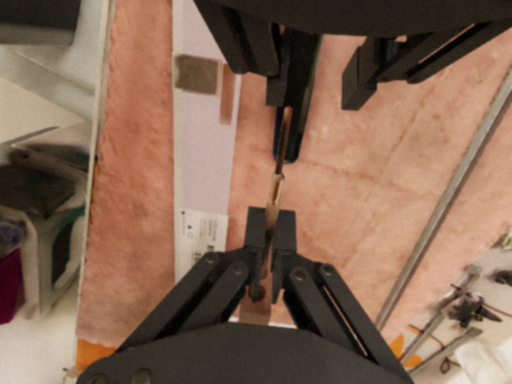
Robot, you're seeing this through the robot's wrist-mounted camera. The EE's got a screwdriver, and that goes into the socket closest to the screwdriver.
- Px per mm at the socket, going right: 1.6
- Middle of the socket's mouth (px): [256, 292]
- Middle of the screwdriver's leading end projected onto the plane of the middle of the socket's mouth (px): [256, 297]
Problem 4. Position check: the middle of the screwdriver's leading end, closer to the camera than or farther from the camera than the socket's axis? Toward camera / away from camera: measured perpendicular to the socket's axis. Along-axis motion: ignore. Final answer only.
Closer
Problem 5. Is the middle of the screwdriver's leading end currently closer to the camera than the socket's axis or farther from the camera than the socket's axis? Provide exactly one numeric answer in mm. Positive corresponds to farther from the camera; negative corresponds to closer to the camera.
-3.2
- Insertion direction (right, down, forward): [-0.08, 0.72, 0.69]
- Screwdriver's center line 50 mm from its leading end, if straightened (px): [272, 210]
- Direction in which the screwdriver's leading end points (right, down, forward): [-0.08, 0.72, 0.69]
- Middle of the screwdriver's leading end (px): [261, 273]
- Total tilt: 0°
